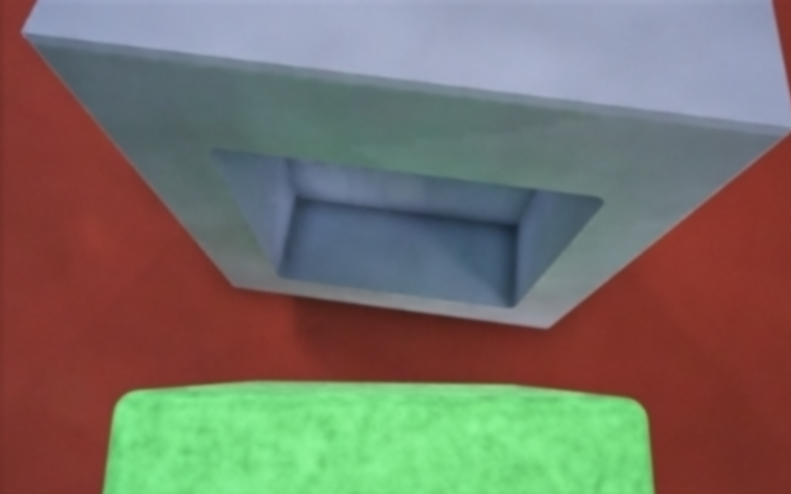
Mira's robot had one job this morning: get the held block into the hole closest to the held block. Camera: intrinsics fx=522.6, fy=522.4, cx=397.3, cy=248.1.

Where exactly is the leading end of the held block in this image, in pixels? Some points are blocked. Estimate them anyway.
[384, 387]
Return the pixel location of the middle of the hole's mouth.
[399, 249]
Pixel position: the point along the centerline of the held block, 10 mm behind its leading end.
[383, 454]
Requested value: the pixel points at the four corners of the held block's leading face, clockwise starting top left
[110, 391], [250, 381], [519, 385], [651, 399]
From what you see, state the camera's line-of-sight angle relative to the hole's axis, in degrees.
68°
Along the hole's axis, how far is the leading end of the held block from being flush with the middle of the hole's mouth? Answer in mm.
27.5 mm
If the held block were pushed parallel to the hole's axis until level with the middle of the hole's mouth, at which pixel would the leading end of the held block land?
[406, 229]
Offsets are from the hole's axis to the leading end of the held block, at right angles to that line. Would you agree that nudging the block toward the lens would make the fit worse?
Yes
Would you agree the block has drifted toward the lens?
Yes
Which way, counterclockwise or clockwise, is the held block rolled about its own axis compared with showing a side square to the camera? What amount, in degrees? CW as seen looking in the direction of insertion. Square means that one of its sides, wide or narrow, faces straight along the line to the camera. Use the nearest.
0°
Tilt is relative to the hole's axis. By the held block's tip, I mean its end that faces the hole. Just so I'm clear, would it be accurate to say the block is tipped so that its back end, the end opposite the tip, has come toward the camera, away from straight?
No
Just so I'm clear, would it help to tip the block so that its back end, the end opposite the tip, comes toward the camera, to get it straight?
Yes
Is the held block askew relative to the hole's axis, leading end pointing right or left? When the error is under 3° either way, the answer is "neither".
Left
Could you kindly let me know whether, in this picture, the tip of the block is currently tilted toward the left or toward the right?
The tip is tilted toward the left.
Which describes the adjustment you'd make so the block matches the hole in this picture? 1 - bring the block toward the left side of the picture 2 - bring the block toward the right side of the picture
1
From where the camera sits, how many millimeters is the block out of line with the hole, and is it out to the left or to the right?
0.8 mm, to the right
